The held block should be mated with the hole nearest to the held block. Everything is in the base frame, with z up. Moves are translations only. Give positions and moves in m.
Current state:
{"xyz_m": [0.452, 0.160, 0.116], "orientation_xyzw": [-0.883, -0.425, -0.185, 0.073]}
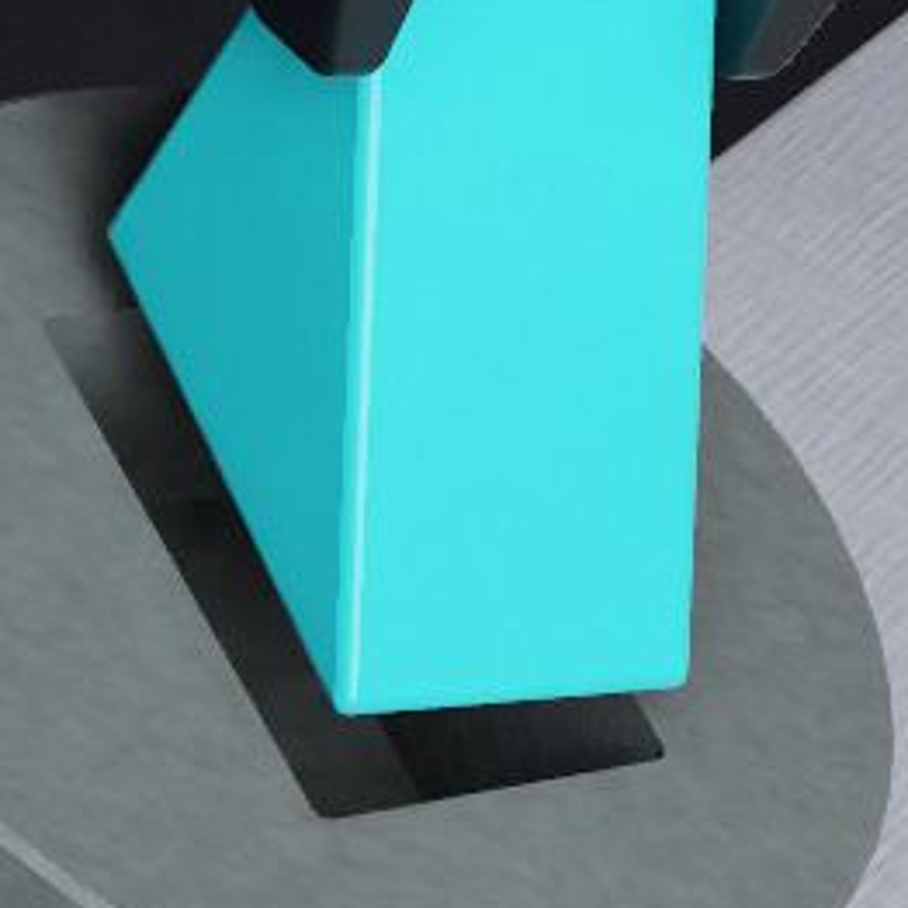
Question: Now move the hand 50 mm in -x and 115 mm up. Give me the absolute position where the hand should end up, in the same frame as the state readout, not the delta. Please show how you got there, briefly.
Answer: Now at [0.452, 0.160, 0.116]
Move by [-0.050, 0.000, 0.115]
x: 0.452 - 0.050 = 0.402
y: 0.160 + 0.000 = 0.160
z: 0.116 + 0.115 = 0.231
Final answer: [0.402, 0.160, 0.231]
